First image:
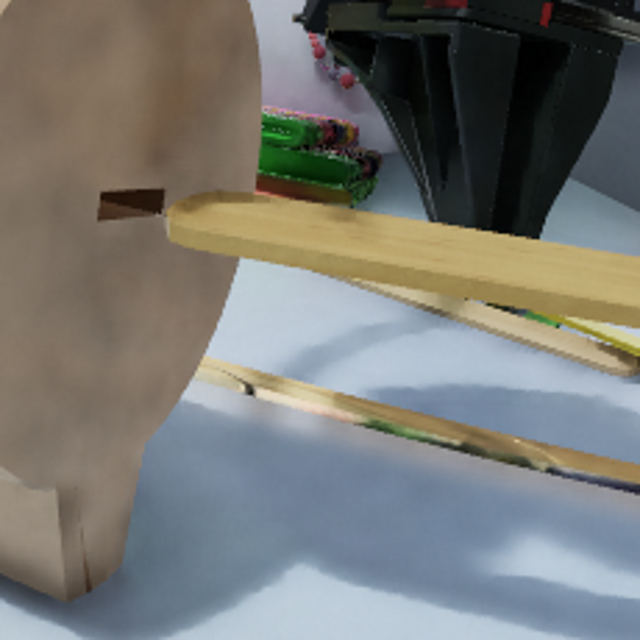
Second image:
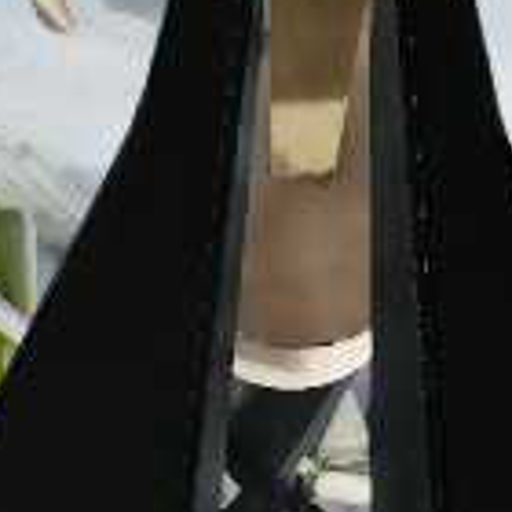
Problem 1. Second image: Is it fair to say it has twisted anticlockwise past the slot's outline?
Yes

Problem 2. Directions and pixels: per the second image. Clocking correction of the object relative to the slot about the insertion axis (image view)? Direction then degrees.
CW 15 deg

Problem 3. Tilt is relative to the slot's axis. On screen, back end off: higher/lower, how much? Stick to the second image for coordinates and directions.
Lower, 3°
